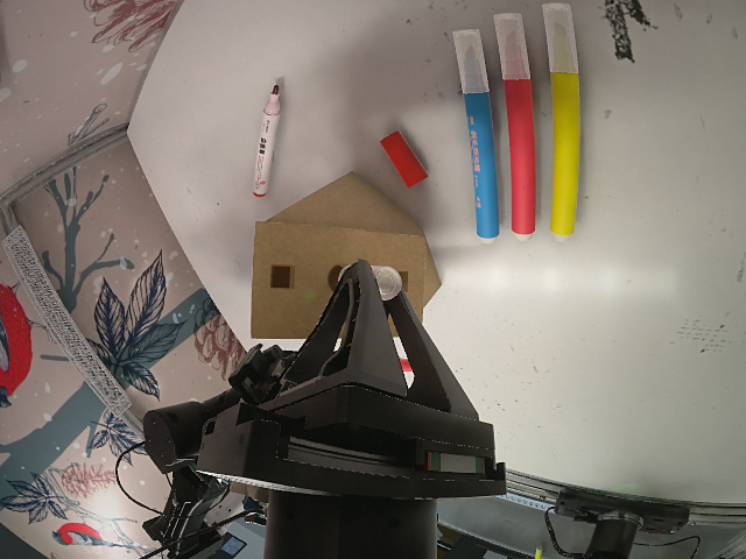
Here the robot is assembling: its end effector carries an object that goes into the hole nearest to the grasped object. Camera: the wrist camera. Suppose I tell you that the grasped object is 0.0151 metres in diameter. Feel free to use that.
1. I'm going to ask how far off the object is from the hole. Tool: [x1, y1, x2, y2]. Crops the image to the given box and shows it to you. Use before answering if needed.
[290, 220, 410, 340]
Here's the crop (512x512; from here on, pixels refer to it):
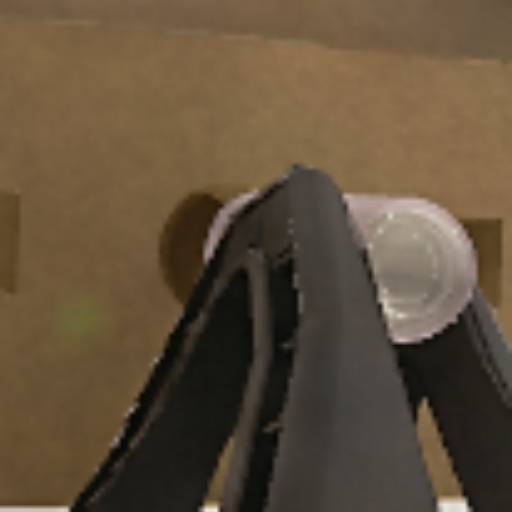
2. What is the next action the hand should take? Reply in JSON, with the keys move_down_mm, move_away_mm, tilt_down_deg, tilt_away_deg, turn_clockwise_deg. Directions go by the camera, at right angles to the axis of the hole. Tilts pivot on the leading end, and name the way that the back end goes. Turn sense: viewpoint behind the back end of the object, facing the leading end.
{"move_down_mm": 0.1, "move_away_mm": 1.6, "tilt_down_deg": -3, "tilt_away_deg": -8, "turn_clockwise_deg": 0}
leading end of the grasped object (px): [260, 251]
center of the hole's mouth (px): [227, 252]
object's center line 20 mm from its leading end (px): [338, 261]
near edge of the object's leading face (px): [205, 253]
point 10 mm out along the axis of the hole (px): [248, 252]
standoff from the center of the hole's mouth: 20.2 mm
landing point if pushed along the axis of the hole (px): [215, 252]
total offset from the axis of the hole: 1.6 mm
